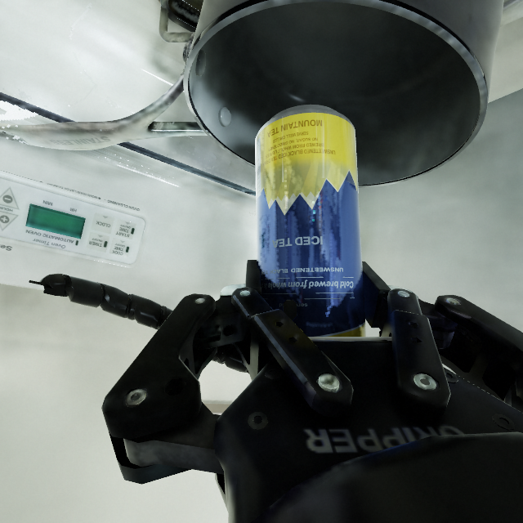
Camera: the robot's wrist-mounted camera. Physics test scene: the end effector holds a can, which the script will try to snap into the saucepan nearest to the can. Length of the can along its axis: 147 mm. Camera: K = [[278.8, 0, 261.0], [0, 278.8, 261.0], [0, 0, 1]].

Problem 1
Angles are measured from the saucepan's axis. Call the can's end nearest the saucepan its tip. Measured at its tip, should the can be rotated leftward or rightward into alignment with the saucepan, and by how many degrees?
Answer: Rightward, 13.4°
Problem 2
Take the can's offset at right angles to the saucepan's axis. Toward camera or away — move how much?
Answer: 8.0 mm away from the camera.
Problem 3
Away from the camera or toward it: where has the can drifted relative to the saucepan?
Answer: Toward it
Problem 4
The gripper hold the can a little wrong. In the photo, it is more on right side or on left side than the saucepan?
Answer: Left side
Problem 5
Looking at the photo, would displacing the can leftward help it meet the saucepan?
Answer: No
